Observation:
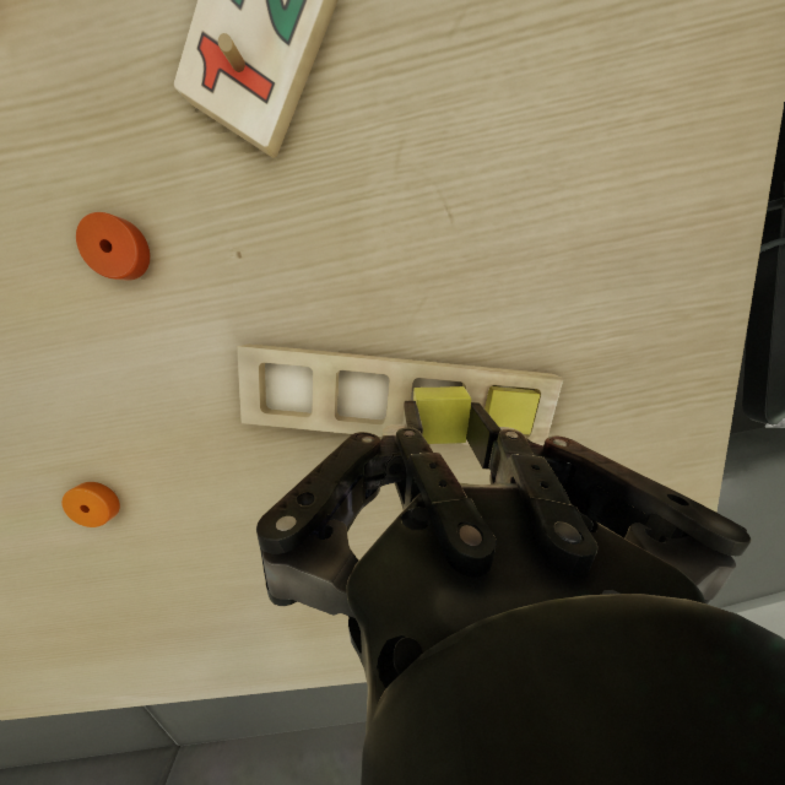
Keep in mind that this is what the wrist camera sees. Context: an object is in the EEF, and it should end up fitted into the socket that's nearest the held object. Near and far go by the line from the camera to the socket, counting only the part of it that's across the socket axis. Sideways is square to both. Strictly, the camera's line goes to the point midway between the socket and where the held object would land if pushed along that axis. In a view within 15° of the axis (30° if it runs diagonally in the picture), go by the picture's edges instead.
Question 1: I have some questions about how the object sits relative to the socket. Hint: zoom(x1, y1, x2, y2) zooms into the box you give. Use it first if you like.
zoom(370, 330, 500, 460)
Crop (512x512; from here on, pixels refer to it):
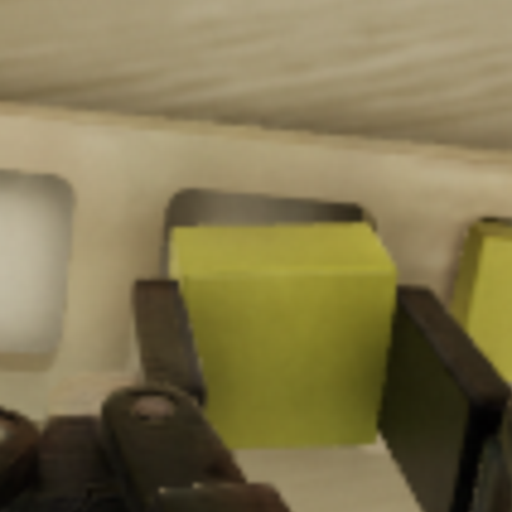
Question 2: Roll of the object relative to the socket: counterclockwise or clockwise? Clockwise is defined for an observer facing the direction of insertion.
Counterclockwise
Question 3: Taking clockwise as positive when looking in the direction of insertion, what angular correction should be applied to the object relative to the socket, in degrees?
6°
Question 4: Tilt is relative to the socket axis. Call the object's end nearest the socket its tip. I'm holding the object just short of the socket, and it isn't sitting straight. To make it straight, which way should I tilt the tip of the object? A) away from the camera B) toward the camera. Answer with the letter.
A
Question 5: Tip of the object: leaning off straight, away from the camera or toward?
Toward
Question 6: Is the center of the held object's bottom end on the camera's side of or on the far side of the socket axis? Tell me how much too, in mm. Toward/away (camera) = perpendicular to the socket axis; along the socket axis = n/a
Camera's side, 3 mm
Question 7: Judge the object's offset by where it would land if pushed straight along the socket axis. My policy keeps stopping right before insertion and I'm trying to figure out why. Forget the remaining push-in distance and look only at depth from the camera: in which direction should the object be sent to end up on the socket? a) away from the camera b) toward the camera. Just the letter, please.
a
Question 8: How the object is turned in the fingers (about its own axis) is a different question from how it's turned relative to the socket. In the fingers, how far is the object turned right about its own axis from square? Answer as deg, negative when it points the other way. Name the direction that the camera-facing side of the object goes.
-2
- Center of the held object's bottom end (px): (264, 310)
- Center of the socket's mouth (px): (258, 297)
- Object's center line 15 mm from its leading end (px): (282, 358)
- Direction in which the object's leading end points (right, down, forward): [-0.03, -0.42, 0.91]
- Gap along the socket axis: 14 mm
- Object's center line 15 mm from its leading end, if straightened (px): (278, 344)
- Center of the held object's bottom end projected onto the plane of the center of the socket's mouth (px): (253, 283)
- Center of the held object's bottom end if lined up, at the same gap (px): (270, 325)
